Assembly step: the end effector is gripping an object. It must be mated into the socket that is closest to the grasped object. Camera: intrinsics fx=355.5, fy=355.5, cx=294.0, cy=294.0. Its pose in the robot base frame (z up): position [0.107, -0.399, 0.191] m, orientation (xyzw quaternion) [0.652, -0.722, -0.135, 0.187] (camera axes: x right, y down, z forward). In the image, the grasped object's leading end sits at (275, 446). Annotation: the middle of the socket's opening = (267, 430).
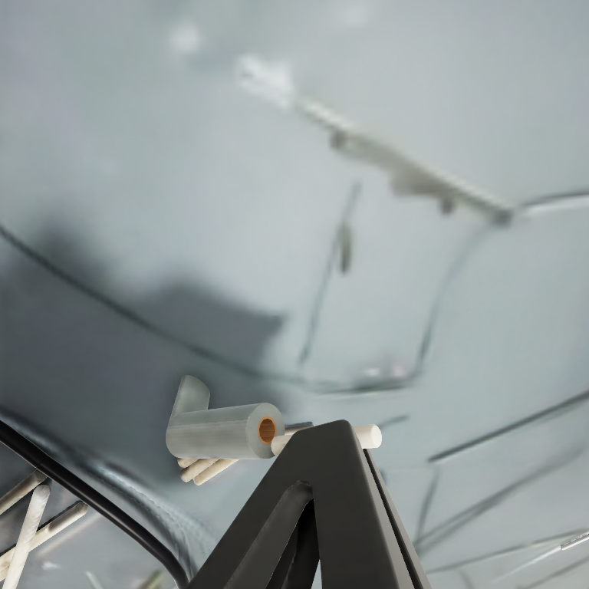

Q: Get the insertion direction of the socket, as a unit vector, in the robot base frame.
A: [-0.45, 0.75, -0.49]
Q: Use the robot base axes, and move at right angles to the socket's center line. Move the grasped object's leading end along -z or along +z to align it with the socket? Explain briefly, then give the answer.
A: Move down in the image ≈ -3.8 mm, along [-0.66, 0.09, 0.74]
Move farther from the camera ≈ -0.1 mm, along [-0.60, -0.66, -0.45]
z: -3.8 × 0.74 + -0.1 × -0.45 = -2.8 mm
Final answer: -z
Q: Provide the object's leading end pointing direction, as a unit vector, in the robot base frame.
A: [-0.46, 0.78, -0.42]
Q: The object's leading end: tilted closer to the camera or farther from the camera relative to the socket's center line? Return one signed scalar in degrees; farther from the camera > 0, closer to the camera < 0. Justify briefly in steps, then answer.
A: If it were straight, the object would be seen about 46° from end-on
It's seen about 49° from end-on
Its tail end leans 49 - 46 = 3° farther from the camera, so its leading end points closer to the camera
Final answer: -3
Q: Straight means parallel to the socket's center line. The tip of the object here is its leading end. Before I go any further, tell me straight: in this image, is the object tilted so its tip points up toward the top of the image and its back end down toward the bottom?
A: No
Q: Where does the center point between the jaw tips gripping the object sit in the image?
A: (329, 433)
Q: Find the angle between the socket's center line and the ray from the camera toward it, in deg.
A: 45
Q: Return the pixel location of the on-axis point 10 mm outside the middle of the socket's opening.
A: (296, 428)
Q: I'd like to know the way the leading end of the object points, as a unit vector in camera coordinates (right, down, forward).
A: [-0.78, 0.31, 0.54]
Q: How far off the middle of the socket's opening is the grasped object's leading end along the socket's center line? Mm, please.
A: 2.9 mm
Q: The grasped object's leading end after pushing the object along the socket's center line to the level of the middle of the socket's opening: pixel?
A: (267, 446)
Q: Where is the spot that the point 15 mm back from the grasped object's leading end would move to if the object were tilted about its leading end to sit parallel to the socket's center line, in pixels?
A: (324, 445)
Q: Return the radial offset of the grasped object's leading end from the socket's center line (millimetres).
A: 3.8
